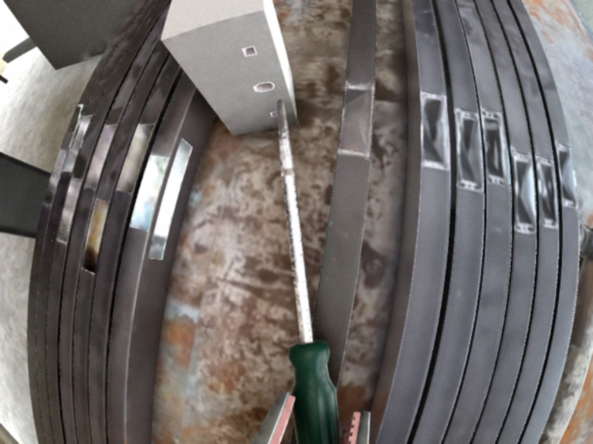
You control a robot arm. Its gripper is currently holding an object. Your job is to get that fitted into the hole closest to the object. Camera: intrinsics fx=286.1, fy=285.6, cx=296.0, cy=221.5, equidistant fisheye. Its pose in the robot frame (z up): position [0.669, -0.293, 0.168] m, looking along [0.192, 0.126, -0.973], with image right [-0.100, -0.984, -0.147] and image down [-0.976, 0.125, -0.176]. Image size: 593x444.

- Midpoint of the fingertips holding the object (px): (320, 416)
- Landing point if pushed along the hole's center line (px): (278, 82)
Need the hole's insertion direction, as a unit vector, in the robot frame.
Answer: [1.00, 0.00, 0.00]
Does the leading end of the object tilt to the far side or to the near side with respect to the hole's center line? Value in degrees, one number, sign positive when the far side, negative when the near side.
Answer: 2
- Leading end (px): (280, 99)
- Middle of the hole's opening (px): (264, 87)
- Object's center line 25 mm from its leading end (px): (284, 137)
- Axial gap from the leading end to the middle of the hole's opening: 13 mm
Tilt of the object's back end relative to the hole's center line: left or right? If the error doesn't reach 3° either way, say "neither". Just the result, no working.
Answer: neither
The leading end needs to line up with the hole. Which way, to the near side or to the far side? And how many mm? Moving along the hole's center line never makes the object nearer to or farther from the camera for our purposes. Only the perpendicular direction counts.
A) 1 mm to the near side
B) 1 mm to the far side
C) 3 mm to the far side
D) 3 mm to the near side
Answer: C
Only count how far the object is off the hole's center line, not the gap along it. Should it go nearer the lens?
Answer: No
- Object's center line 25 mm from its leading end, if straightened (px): (283, 138)
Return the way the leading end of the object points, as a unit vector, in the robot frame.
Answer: [1.00, 0.02, -0.03]
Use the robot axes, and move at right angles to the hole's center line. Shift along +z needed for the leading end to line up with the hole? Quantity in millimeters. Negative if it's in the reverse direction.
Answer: -1
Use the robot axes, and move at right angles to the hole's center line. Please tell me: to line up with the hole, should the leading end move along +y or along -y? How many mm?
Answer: 9 mm +y
